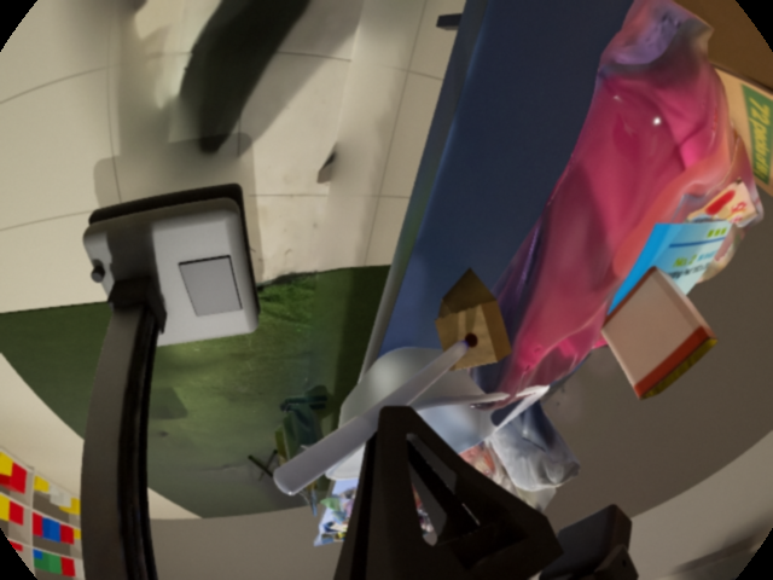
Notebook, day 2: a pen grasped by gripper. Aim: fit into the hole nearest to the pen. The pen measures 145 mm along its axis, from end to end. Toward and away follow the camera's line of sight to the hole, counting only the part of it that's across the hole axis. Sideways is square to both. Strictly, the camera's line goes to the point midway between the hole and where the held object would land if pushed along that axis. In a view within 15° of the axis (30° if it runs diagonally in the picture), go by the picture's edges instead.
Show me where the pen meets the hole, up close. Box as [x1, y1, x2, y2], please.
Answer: [380, 280, 510, 410]
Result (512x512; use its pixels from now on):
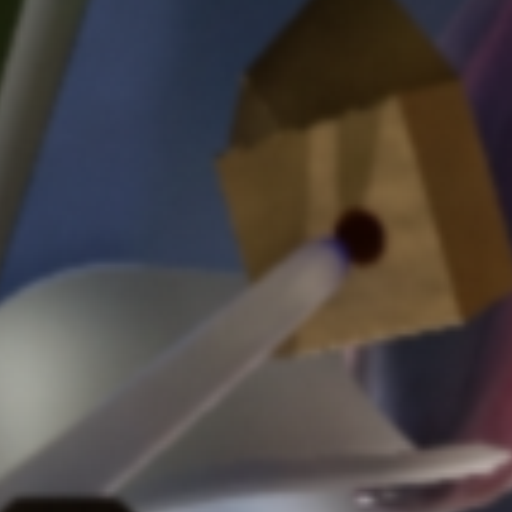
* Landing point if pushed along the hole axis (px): (339, 253)
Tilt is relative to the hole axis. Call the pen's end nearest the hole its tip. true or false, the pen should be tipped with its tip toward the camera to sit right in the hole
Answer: true
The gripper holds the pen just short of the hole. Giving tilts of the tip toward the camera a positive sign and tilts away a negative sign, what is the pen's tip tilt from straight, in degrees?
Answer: -4.7°
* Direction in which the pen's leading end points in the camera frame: [0.58, -0.18, 0.79]
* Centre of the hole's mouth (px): (359, 237)
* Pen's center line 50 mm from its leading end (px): (188, 379)
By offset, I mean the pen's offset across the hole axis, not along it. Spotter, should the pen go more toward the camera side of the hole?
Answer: Yes
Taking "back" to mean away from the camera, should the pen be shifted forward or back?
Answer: forward
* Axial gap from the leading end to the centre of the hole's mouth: 2 mm
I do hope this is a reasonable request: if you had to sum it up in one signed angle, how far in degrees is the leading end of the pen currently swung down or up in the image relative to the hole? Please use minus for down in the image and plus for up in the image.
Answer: +9.2°
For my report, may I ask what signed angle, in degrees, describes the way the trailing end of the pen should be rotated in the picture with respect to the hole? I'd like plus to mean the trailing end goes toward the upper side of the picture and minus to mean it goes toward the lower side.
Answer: +9.2°
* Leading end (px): (332, 255)
